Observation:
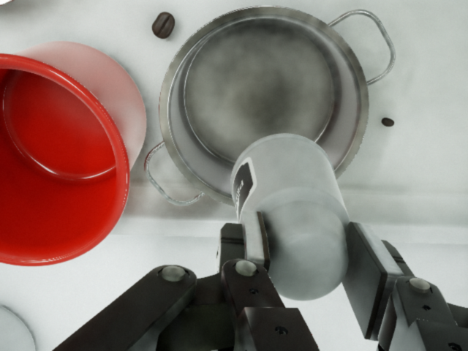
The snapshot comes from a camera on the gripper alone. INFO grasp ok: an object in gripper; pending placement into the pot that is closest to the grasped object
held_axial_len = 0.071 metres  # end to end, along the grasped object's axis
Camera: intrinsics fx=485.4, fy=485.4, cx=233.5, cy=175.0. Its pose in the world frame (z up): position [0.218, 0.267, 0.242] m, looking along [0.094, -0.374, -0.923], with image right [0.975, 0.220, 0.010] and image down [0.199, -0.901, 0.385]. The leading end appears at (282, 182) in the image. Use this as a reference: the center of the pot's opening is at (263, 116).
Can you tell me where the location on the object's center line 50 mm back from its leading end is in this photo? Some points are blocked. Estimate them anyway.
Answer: (297, 237)

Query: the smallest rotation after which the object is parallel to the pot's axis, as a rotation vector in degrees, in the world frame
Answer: [0, 0, 0]

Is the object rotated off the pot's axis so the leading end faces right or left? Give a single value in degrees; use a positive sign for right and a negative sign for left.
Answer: 0

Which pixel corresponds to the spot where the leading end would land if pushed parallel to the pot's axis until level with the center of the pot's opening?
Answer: (278, 166)

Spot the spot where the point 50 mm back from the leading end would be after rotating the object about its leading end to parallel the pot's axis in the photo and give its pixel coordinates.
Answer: (296, 238)

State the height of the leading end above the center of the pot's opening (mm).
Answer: 19.7 mm

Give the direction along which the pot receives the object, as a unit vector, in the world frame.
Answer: [0.00, 0.00, -1.00]

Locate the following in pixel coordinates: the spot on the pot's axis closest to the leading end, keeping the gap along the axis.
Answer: (266, 129)

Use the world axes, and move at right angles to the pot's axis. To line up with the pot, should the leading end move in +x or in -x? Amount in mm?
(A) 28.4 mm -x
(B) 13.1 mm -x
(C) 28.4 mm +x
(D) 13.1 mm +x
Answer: B

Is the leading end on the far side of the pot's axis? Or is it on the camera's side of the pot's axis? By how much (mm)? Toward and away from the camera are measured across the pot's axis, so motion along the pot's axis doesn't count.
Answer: far side, 26.4 mm

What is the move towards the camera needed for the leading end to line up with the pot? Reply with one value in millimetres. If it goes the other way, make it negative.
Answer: 26.4

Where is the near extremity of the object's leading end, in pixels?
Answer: (270, 134)
